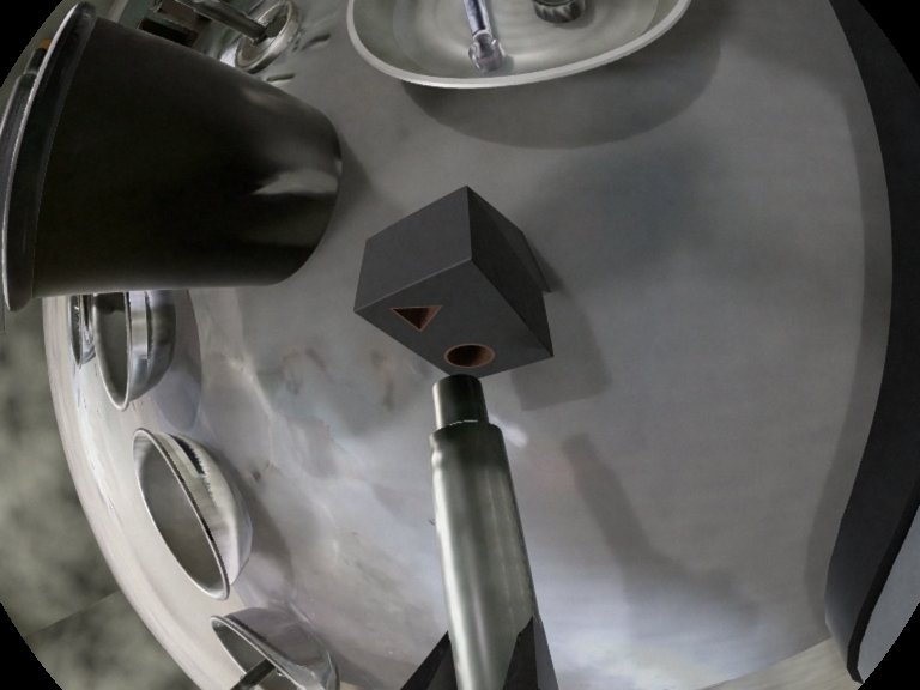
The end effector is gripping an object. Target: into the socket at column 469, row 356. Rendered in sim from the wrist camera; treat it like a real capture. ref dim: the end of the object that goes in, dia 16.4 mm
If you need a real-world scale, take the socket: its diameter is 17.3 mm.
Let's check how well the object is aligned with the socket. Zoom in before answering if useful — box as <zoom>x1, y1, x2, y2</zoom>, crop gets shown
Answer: <zoom>270, 270, 590, 590</zoom>
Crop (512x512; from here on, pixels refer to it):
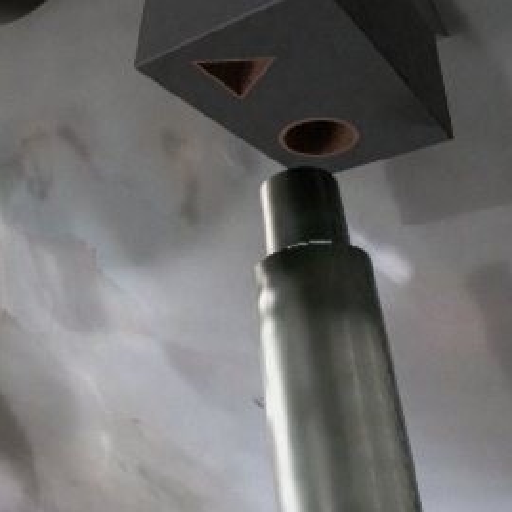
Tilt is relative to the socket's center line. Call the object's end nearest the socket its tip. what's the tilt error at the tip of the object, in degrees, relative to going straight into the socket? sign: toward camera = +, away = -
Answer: -11°
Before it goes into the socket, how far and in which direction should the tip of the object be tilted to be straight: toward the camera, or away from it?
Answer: 11° toward the camera
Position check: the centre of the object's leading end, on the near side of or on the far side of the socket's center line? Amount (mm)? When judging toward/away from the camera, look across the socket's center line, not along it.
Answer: near side, 12.3 mm
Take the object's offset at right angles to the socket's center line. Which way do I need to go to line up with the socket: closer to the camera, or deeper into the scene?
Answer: Deeper into the scene.
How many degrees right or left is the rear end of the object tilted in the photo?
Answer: 6° right.
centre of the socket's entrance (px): (318, 138)
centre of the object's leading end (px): (299, 190)
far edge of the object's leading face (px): (301, 211)
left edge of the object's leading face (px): (259, 195)
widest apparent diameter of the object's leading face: 80 px
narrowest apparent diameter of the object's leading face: 45 px
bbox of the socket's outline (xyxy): [282, 120, 354, 154]
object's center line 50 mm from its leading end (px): (336, 431)
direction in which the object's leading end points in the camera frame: [-0.13, -0.74, 0.66]
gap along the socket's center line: 18.8 mm
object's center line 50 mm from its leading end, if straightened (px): (306, 438)
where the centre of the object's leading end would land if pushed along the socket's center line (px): (297, 113)
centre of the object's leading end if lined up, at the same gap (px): (322, 211)
